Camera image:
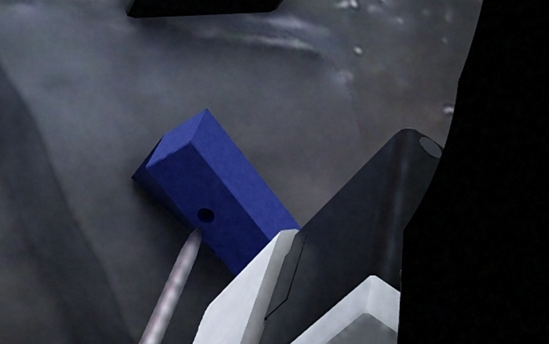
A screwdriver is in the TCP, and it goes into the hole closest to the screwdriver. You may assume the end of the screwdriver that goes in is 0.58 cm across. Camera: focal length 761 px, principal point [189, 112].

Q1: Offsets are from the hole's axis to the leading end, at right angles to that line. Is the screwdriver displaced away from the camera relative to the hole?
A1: No
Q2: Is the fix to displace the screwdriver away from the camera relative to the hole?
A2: Yes
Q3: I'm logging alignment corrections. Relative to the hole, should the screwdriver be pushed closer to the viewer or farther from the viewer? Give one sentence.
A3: It should be pushed farther from the viewer.
